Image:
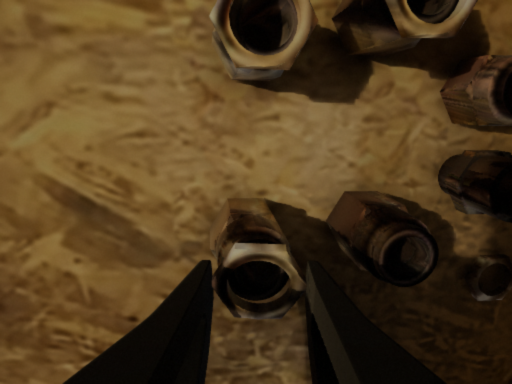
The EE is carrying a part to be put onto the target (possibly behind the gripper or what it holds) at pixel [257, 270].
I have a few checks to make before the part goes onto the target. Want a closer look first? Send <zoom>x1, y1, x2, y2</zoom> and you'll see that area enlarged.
<zoom>190, 190, 350, 350</zoom>
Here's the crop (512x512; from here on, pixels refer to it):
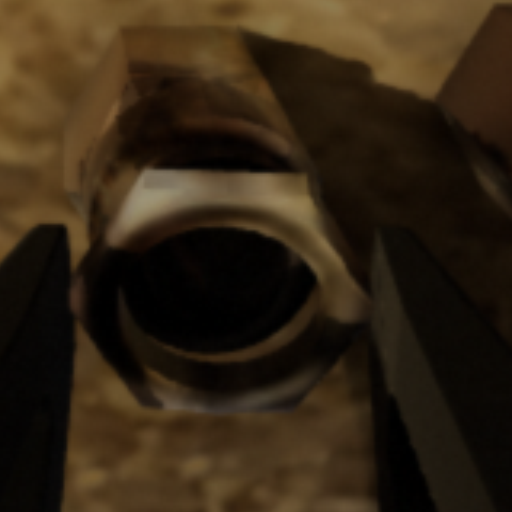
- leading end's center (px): [221, 284]
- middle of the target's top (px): [217, 257]
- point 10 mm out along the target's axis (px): [231, 304]
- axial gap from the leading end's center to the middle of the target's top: 0.53 cm
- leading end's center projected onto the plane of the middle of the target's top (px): [214, 260]

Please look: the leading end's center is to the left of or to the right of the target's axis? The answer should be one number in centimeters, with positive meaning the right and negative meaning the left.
-0.03

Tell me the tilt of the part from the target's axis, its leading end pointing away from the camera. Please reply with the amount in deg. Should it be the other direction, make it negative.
-9.8

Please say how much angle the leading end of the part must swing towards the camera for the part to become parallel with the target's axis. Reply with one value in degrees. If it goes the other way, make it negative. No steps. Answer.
-9.8

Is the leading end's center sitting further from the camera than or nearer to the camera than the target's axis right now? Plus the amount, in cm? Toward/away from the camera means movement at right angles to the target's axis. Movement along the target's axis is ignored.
0.02 cm further

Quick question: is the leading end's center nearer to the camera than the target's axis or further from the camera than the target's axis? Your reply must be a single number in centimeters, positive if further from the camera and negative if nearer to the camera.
0.02

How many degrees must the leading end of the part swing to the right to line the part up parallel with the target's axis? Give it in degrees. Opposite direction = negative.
-10.9

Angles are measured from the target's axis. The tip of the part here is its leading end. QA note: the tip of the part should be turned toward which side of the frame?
Left
